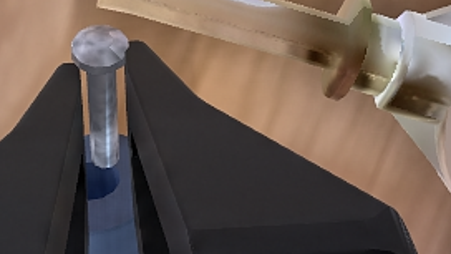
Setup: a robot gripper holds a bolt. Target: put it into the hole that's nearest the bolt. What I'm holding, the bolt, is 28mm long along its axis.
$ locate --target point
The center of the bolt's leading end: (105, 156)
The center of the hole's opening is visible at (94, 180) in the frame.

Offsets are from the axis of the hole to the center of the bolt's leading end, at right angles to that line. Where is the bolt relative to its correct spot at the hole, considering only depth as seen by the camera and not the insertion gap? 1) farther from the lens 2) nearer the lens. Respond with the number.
2
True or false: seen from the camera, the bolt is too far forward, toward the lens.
True
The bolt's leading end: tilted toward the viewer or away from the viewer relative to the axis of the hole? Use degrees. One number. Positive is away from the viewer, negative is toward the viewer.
9
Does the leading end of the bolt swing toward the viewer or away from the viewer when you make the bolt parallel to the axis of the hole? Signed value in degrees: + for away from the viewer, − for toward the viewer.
-9
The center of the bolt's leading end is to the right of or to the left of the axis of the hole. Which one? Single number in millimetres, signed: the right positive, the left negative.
2.6
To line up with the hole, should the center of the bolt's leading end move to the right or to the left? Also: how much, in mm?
left, 2.6 mm
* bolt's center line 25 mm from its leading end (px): (100, 52)
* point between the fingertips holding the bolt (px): (103, 86)
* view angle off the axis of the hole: 45°
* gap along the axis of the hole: 8.5 mm
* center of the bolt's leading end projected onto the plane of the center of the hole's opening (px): (113, 192)
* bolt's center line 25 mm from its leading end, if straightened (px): (77, 37)
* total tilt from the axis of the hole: 11°
